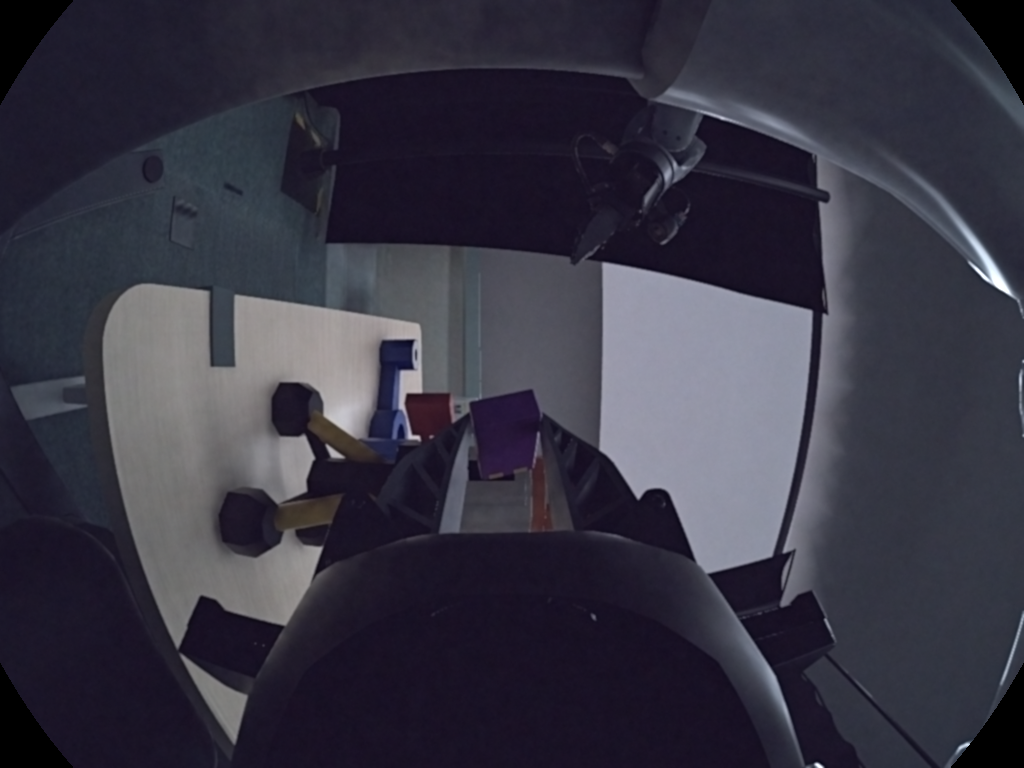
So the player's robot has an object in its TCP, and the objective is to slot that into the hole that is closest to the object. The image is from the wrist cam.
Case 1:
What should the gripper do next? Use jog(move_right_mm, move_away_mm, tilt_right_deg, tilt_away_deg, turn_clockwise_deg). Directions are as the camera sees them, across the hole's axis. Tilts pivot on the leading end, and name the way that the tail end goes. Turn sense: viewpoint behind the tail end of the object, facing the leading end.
jog(-7.4, 11.8, 1, 12, 13)
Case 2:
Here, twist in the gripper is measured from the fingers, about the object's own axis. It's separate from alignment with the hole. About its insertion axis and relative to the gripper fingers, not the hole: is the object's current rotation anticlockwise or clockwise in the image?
anticlockwise
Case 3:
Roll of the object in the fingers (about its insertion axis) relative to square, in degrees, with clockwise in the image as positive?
-14°
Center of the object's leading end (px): (505, 463)
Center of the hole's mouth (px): (489, 470)
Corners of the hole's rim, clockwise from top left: (465, 459), (514, 459), (515, 481), (464, 481)
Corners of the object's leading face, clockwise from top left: (476, 457), (527, 446), (534, 469), (482, 481)
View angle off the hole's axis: 35 degrees
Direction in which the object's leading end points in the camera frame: [-0.01, 0.57, 0.82]
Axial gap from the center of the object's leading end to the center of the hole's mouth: 22 mm
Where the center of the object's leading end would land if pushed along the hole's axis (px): (504, 489)
